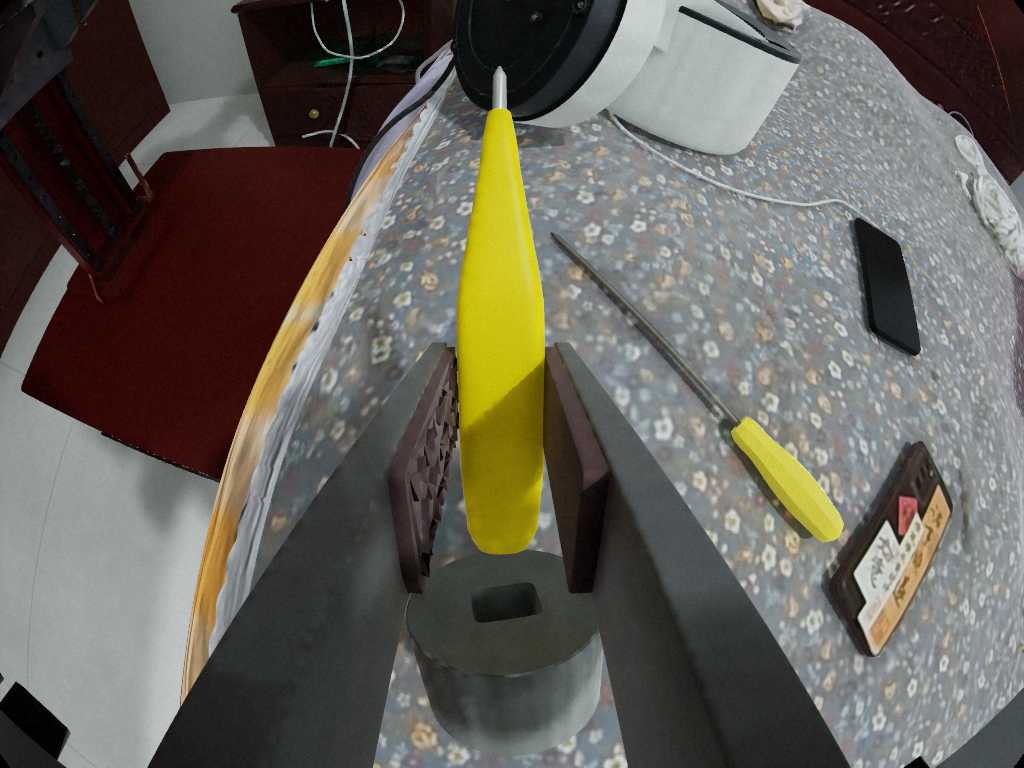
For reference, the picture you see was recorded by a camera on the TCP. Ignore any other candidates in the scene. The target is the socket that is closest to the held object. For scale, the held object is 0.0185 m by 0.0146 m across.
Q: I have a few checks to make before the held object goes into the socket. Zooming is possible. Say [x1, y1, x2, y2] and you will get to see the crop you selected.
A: [300, 298, 770, 768]
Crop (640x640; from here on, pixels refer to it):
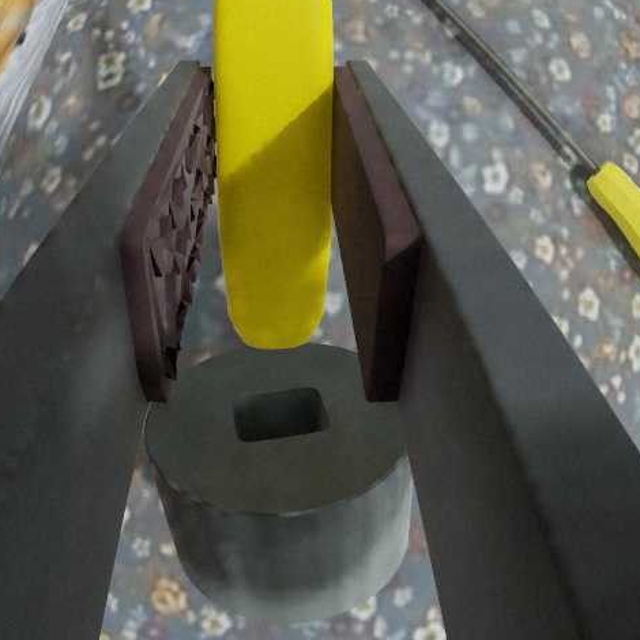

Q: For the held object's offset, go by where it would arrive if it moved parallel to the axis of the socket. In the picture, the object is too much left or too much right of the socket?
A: Too much right

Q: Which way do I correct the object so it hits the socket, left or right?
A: left

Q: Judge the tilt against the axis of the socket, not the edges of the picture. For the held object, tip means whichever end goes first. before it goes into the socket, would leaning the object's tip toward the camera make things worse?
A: no

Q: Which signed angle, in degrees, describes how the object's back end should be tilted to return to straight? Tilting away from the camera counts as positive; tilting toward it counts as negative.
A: +4°

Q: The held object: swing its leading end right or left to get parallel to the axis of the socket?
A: Right

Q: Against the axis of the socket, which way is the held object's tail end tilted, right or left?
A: Right

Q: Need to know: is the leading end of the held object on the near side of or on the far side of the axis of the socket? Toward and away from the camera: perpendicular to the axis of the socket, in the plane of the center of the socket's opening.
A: Near side

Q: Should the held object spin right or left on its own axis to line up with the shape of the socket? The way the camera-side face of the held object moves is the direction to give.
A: Right
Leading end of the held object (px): [275, 333]
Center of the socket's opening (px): [279, 413]
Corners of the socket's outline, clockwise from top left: [230, 398], [316, 385], [333, 429], [237, 444]
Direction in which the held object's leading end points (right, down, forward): [0.00, 0.96, 0.27]
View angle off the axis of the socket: 50°
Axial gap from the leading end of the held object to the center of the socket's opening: 24.6 mm
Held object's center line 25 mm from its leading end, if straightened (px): [264, 210]
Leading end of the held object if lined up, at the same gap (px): [270, 319]
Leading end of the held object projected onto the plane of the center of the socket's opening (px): [284, 429]
